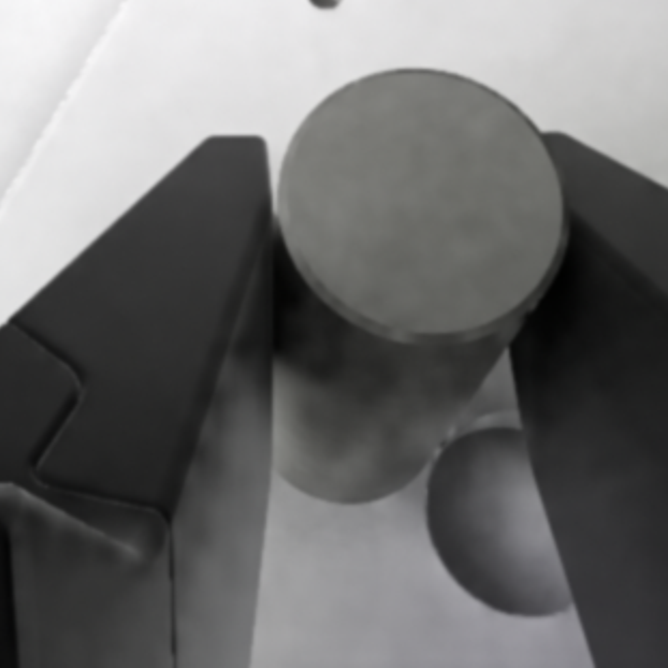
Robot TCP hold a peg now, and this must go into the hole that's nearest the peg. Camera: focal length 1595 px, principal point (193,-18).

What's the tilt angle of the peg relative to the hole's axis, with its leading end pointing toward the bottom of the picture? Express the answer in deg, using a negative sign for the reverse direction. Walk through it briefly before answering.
Leading end at (344,403)
30 mm back along its center line: (385,299)
If it were straight, that would be at (393,306)
The difference has a component of 6.7 px toward the top of the picture
At about 14.98 px/mm, that's 6.7 / 14.98 = 0.4 mm
Its rear end leans asin(0.4 / 30) = 1° that way, so its leading end points toward the bottom of the picture
Answer: 1
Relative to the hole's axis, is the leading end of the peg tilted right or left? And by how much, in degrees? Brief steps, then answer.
Leading end at (344,403)
30 mm back along its center line: (385,299)
If it were straight, that would be at (393,306)
The difference has a component of 8.0 px left
At about 15.16 px/mm, that's 8.0 / 15.16 = 0.5 mm
Its rear end leans asin(0.5 / 30) = 1° that way, so its leading end points right
Answer: 1° right
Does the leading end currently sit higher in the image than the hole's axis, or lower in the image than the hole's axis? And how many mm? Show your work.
Leading end at (344,403), hole at (524,510)
Gap along the axis ≈ 12.3 mm
Pushed straight in, it lands at (330,433)
Its miss has a component of 76.9 px toward the top of the picture
Scale that way ≈ 11.66 px/mm
Offset = 76.9 / 11.66 = 6.6 mm
Answer: 6.6 mm higher
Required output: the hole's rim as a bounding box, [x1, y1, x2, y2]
[427, 410, 622, 615]
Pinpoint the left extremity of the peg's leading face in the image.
(247,403)
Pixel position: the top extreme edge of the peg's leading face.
(340,308)
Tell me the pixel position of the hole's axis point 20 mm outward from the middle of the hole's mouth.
(579,470)
